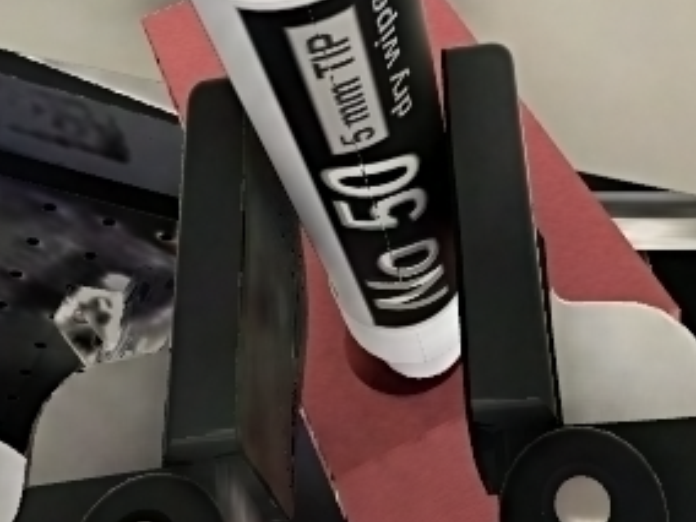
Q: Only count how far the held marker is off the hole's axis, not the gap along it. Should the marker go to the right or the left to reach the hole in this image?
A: The left

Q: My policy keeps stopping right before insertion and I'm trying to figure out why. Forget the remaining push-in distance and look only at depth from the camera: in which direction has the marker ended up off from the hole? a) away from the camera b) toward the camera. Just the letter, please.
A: b

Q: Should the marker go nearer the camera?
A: No

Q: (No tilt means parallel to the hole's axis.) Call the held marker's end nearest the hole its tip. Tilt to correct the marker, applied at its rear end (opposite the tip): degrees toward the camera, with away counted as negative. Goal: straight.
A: -11°

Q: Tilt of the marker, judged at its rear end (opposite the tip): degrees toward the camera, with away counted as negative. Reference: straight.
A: 11°

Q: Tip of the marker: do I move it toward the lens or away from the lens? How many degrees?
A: Toward the lens, 11°
